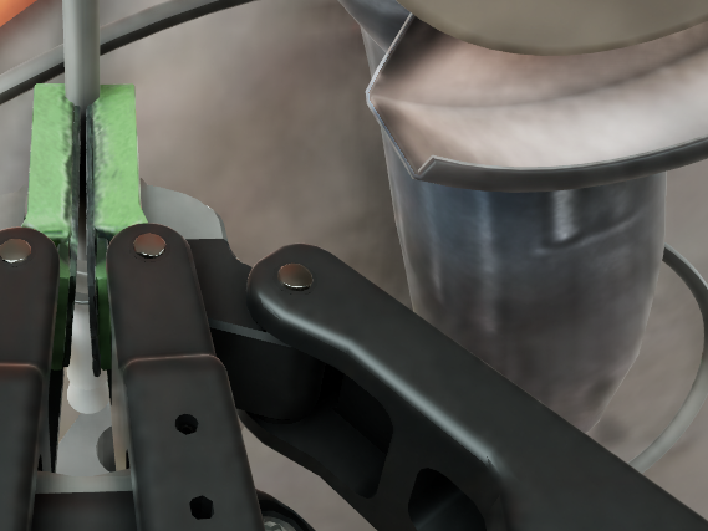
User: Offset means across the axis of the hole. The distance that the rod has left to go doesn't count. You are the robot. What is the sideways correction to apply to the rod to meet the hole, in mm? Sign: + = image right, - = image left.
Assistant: +8 mm

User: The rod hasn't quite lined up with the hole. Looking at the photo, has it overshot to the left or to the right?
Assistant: It has overshot to the left.

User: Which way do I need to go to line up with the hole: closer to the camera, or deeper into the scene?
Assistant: Closer to the camera.

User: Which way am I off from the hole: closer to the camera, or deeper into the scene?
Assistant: Deeper into the scene.

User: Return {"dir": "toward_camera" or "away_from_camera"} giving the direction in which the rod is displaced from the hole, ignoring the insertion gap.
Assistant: {"dir": "away_from_camera"}
